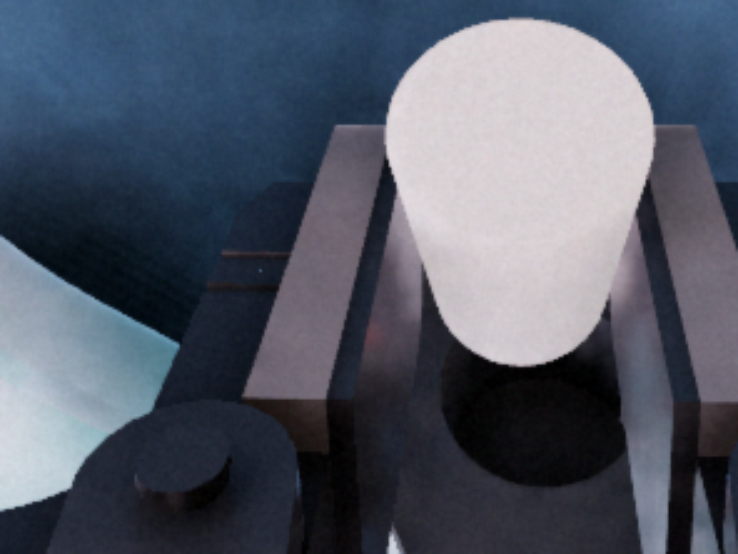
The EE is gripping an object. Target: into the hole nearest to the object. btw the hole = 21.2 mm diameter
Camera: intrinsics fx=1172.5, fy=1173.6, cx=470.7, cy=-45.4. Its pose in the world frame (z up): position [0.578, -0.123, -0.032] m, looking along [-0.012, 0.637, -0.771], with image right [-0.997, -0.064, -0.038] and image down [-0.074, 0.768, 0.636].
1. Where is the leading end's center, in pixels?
[520, 282]
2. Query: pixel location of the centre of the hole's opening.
[541, 386]
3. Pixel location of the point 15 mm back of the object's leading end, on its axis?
[519, 203]
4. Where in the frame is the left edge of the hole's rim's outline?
[439, 384]
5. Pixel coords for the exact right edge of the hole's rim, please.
[645, 388]
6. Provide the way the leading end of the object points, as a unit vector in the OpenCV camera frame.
[0.04, 0.65, 0.76]
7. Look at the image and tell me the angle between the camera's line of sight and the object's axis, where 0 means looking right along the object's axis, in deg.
25°
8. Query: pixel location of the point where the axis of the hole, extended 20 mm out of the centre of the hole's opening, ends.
[542, 270]
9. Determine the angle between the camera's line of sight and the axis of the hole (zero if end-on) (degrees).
30°
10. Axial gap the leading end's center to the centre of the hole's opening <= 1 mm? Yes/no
no
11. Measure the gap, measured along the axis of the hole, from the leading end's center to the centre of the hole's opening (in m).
0.0204 m
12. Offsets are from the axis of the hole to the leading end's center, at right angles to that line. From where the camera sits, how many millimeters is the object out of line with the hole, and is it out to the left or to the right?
2.1 mm, to the left
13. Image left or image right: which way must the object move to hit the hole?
Image right
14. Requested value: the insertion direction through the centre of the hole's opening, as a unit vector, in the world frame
[-0.10, 1.00, 0.00]
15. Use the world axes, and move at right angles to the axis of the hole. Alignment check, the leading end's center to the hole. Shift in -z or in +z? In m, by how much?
-z, 0.0017 m
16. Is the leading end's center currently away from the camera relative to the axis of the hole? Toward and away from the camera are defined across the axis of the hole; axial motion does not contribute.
no
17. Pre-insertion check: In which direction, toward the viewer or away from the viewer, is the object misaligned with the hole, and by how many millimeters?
Toward the viewer, 1.7 mm
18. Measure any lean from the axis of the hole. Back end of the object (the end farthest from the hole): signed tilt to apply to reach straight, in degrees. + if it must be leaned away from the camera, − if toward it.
10°
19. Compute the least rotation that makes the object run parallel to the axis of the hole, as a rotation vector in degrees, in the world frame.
[10, 1, 0]
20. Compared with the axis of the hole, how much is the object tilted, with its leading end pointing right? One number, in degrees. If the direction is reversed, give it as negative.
0
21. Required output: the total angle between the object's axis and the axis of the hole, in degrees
10°
